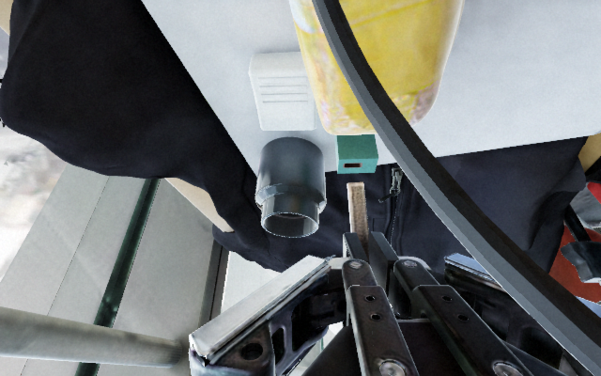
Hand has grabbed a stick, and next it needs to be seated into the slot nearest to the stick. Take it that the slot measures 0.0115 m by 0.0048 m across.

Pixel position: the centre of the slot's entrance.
x=352, y=165

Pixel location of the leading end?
x=355, y=183

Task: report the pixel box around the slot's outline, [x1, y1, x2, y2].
[343, 163, 361, 167]

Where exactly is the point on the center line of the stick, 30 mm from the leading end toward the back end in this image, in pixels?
x=359, y=228

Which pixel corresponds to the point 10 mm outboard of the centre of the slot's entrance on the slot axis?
x=354, y=177

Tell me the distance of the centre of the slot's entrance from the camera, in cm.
20.2 cm

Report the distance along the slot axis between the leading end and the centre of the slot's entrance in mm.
16 mm

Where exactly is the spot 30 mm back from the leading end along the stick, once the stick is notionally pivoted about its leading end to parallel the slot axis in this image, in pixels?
x=360, y=225

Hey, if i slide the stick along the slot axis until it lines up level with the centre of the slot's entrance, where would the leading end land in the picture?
x=352, y=163

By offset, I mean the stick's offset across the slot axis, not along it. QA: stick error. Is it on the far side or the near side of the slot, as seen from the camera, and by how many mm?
Near side, 2 mm

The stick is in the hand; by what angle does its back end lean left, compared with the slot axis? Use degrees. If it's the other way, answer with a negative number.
1

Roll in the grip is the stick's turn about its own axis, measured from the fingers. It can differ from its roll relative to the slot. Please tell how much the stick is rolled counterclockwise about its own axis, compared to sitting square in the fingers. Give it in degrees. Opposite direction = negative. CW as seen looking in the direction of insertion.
7

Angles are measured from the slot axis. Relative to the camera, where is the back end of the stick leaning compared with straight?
Away from the camera

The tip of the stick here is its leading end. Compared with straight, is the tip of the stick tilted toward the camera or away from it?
The tip is tilted 9° toward the camera.
